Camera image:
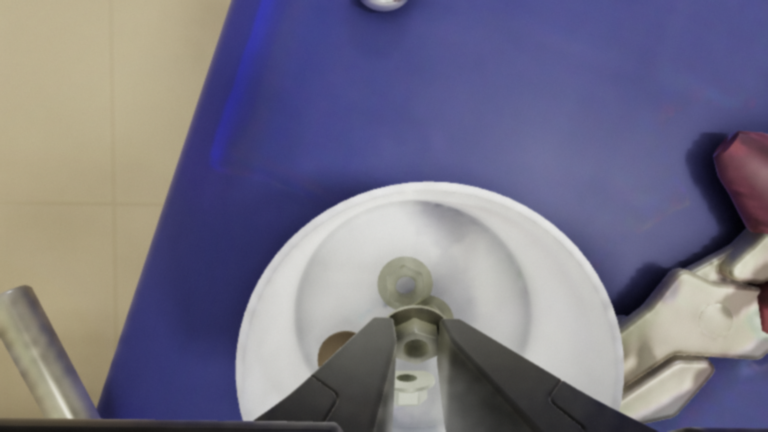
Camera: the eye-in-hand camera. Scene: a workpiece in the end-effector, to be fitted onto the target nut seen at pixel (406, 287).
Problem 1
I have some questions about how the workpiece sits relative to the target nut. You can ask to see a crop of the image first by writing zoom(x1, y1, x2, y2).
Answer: zoom(340, 210, 490, 360)
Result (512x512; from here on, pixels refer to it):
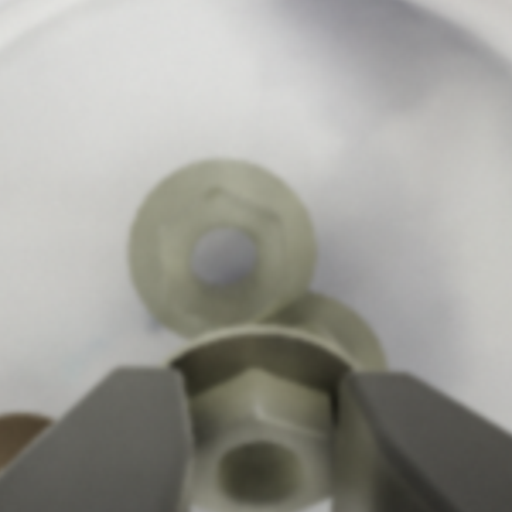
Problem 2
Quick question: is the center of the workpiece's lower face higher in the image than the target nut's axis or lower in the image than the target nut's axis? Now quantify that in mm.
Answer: lower, 5.2 mm
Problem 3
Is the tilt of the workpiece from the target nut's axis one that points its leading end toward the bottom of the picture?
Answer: no
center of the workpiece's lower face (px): (254, 406)
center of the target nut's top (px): (226, 264)
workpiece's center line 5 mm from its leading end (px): (259, 469)
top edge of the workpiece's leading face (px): (259, 323)
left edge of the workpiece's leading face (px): (139, 406)
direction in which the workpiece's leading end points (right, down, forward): [-0.01, -0.57, 0.82]
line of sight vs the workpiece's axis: 46.9°
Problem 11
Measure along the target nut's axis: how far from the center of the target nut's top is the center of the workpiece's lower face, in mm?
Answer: Hard to tell from nearly end-on: probably 7 to 21 mm. A side view would help.
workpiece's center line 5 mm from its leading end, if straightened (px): (261, 429)
